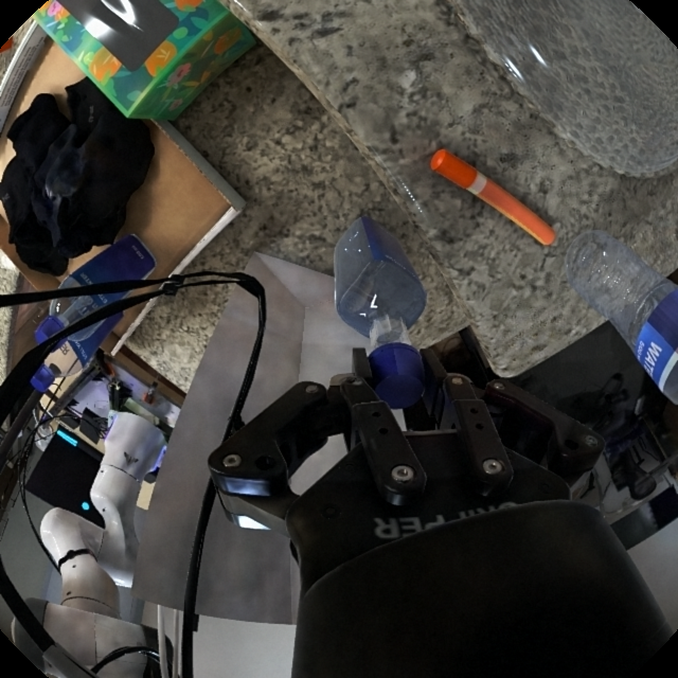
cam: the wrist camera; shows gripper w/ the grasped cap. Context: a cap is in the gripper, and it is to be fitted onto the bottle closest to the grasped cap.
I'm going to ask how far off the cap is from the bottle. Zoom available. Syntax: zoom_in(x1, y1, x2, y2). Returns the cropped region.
zoom_in(310, 260, 480, 430)
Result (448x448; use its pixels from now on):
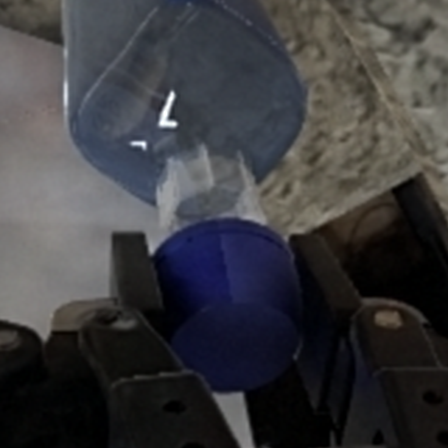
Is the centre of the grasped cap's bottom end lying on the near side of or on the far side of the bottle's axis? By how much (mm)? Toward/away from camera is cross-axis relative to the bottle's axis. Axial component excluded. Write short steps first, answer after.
Leading end at [219, 275], bottle at [214, 224]
Gap along the axis ≈ 32.6 mm
Pushed straight on, it lands at [200, 180]
Its miss has a component of 45.5 px to the near side
Scale that way ≈ 3.17 px/mm
Offset = 45.5 / 3.17 = 14.4 mm
=> near side, 14.4 mm
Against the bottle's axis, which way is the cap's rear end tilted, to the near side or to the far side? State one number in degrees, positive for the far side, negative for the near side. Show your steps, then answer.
If it were straight, the cap would be seen about 45° from end-on
It's seen about 42° from end-on
Its rear end leans 45 - 42 = 3° to the near side, so its leading end points to the far side
=> -3
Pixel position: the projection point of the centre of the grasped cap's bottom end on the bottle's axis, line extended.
[234, 319]
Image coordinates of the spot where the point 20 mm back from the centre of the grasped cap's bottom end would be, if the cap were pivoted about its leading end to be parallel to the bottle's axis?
[233, 348]
